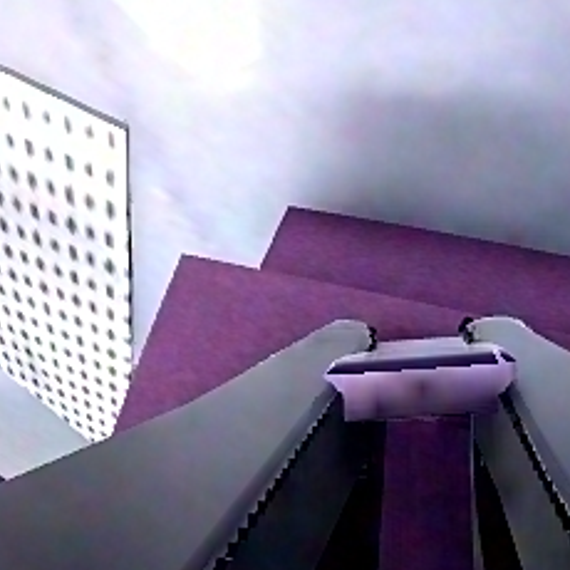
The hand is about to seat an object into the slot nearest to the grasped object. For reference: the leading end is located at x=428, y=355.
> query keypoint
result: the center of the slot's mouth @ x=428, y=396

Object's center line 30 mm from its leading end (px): x=423, y=376
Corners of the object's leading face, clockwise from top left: x=373, y=342, x=481, y=334, x=483, y=369, x=375, y=376
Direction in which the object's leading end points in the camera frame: [0.01, -0.01, 1.00]
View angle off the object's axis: 3°
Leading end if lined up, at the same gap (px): x=428, y=386
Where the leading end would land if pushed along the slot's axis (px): x=428, y=368
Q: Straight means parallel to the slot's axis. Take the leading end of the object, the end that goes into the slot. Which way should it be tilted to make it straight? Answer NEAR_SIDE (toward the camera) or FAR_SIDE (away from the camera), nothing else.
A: NEAR_SIDE
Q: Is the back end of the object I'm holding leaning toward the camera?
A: Yes.
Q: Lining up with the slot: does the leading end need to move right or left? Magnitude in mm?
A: Right, 0.1 mm
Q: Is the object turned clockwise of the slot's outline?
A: No.
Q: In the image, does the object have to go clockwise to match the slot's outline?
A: Yes.
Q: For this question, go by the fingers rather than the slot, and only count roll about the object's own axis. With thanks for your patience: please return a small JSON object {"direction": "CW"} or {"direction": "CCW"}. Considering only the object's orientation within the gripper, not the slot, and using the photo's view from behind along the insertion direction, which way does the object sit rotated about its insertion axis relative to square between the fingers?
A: {"direction": "CCW"}
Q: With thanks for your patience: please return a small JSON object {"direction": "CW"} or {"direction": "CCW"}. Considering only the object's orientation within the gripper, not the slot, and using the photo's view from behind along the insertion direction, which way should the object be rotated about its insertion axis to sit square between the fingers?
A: {"direction": "CW"}
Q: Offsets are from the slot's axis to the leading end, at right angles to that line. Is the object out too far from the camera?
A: Yes
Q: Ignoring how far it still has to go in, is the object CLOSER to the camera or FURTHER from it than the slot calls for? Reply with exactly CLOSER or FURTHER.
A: FURTHER
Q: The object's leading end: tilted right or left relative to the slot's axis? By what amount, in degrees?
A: Right, 1°
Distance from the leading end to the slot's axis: 3.7 mm
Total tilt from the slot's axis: 25°
